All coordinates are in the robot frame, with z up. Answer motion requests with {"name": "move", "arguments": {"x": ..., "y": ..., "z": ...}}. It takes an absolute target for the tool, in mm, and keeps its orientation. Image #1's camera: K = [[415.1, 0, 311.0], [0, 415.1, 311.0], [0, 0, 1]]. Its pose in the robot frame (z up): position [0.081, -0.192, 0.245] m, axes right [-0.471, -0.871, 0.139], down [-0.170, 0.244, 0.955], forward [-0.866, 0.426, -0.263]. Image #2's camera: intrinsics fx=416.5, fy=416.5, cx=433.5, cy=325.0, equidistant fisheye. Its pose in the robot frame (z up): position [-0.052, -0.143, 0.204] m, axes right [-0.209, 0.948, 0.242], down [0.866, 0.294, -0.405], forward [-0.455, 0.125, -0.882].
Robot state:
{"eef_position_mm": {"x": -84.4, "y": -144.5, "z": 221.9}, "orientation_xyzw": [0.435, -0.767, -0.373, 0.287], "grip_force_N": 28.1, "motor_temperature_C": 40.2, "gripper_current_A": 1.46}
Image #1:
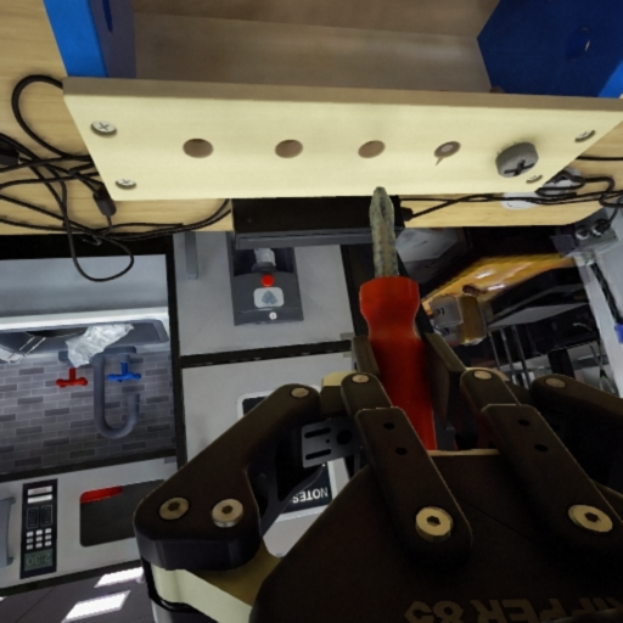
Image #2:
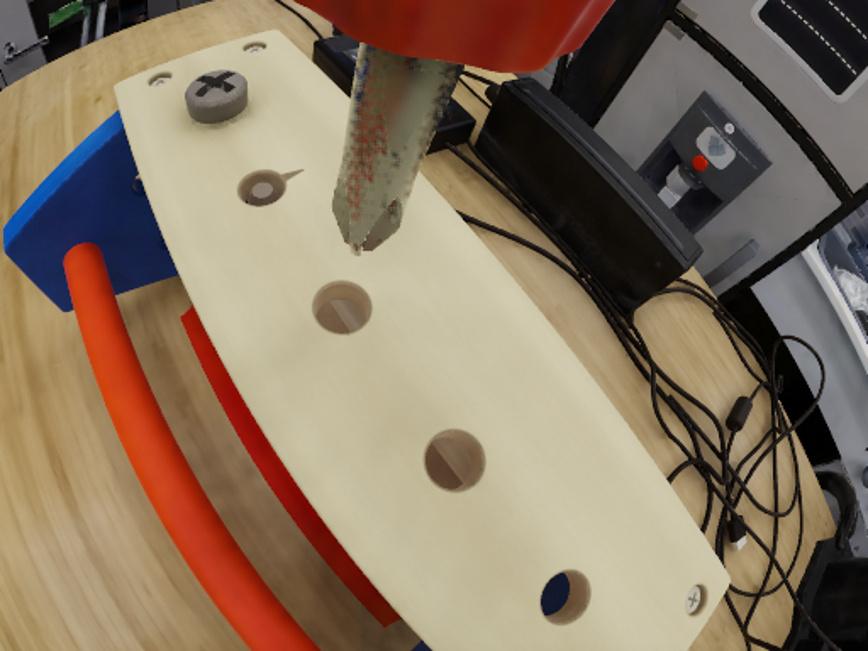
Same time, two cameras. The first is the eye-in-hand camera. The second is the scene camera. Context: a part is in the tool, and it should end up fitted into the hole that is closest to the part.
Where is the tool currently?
{"x": -84.4, "y": -144.5, "z": 221.9}

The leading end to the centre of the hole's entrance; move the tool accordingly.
{"name": "move", "arguments": {"x": -80.9, "y": -145.6, "z": 202.8}}
